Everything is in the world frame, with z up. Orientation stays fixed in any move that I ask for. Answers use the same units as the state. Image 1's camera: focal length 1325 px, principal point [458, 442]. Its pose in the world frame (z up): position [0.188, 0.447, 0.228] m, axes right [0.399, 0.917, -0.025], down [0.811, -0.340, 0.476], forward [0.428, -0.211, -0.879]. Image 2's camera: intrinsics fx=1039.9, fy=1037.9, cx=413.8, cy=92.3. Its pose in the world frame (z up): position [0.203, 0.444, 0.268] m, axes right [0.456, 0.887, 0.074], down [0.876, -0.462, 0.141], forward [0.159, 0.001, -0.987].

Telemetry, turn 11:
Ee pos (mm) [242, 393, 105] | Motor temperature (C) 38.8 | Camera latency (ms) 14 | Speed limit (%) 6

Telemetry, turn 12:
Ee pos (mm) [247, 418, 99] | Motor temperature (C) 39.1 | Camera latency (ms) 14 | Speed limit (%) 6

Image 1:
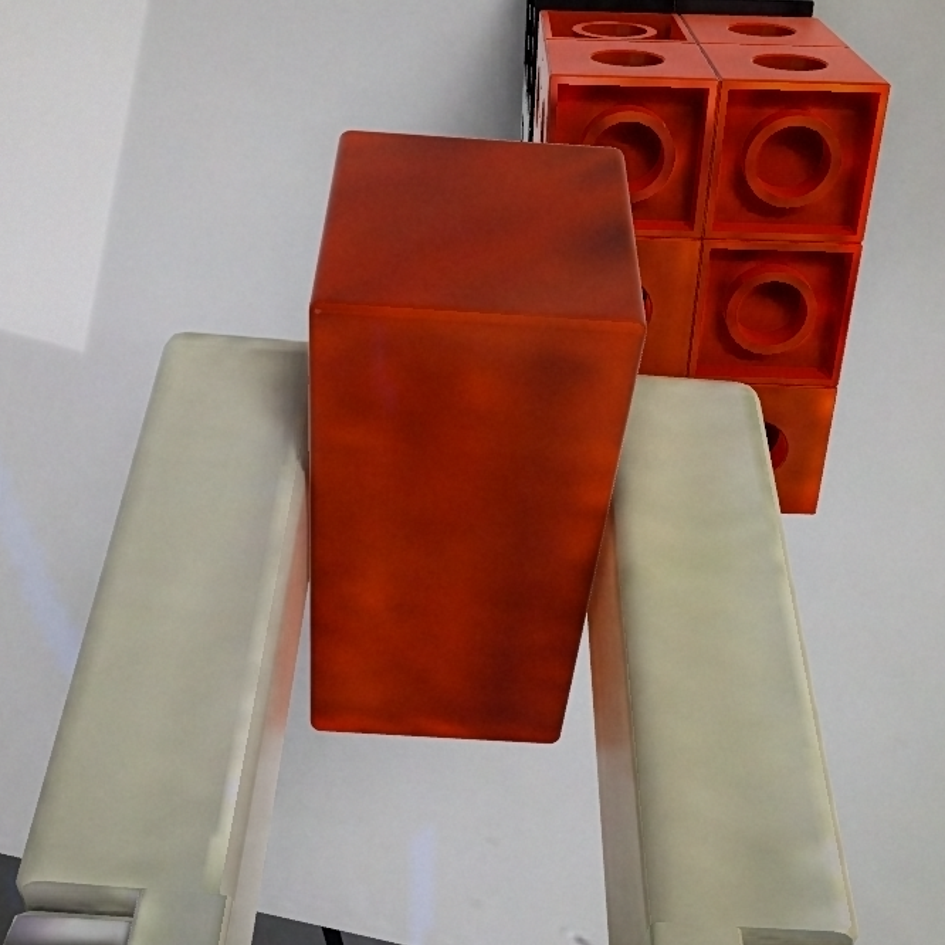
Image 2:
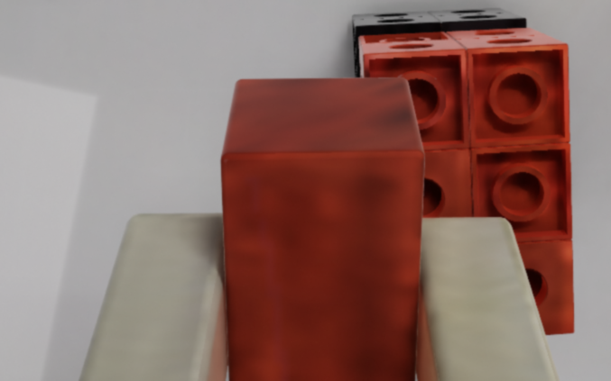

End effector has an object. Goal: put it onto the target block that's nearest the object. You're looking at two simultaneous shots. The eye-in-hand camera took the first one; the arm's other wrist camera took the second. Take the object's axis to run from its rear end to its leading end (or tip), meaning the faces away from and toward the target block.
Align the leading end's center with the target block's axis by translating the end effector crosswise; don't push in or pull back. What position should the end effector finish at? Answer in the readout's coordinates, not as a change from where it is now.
[257, 444, 99]
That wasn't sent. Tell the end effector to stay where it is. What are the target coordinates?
[247, 418, 99]
